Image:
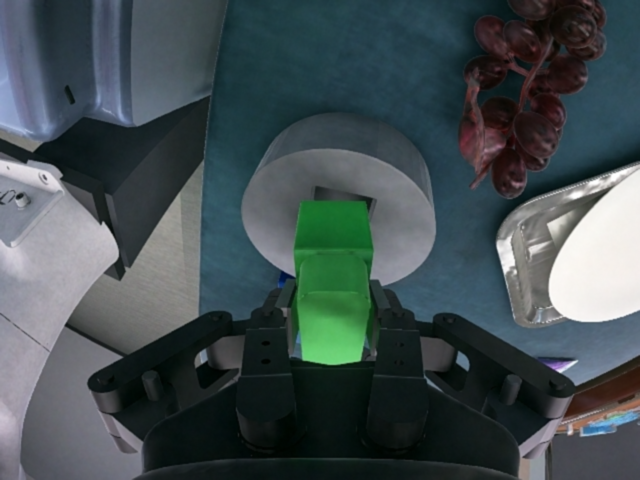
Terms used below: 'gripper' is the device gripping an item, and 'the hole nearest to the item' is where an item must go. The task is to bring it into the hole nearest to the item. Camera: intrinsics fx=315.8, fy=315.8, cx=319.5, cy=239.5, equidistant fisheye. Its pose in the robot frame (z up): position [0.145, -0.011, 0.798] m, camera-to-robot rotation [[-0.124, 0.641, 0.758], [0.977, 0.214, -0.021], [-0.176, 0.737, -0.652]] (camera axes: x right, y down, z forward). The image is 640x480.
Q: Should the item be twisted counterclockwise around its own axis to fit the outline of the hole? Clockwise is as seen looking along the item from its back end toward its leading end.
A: no

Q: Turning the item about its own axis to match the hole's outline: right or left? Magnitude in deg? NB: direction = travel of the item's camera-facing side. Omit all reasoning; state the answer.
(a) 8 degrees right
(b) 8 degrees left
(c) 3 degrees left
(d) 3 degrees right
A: a

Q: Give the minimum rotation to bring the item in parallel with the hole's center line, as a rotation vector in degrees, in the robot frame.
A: [7, 10, 0]

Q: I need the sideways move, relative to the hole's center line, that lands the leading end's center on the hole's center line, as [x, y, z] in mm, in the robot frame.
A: [1.6, 0.1, 0.0]

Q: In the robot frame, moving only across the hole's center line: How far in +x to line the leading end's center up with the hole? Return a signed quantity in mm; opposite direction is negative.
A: 1.6

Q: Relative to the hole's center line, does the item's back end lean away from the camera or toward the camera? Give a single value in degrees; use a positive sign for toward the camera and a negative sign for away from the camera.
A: 10

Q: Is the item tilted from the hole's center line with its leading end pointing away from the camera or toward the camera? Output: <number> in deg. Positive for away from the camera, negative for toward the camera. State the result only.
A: 10

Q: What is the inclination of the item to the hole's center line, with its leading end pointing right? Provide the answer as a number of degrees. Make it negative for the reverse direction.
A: -8

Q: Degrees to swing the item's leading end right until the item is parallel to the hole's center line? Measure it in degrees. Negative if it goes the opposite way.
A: 8

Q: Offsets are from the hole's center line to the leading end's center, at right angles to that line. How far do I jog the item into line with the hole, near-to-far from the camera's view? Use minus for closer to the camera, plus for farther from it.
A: +1.6 mm

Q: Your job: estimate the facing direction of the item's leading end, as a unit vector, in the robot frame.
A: [0.17, -0.13, -0.98]
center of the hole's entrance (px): x=335, y=234
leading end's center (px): x=332, y=249
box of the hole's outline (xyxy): [302, 184, 378, 273]
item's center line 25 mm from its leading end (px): x=332, y=283
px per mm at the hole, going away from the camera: 1.2
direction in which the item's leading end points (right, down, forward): [0.03, -0.64, 0.77]
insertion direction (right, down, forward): [0.18, -0.74, 0.65]
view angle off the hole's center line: 48 degrees
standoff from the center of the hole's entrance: 12.7 mm
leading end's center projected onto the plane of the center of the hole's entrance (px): x=335, y=233
